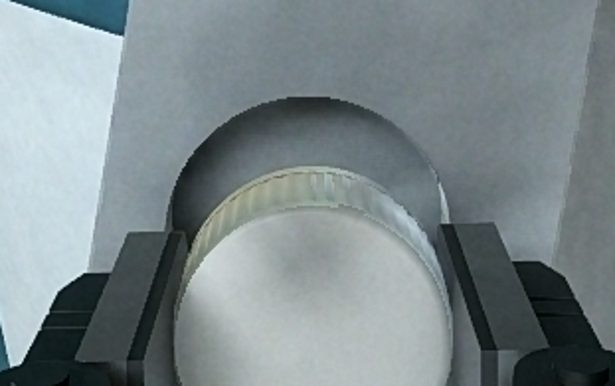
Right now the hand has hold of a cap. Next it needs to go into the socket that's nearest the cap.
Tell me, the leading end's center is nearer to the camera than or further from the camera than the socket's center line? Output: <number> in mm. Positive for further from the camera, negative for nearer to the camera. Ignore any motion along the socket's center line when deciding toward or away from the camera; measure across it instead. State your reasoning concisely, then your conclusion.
Leading end at (312, 295), socket at (307, 237)
Gap along the axis ≈ 12.3 mm
Pushed straight in, it lands at (311, 261)
Its miss has a component of 23.8 px further from the camera
Scale that way ≈ 7.28 px/mm
Offset = 23.8 / 7.28 = 3.3 mm
So: 3.3
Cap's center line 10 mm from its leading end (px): (312, 323)
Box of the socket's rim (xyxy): [164, 96, 449, 376]
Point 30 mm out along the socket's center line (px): (310, 325)
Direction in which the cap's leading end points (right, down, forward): [-0.01, -0.02, 1.00]
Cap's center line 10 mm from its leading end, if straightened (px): (313, 327)
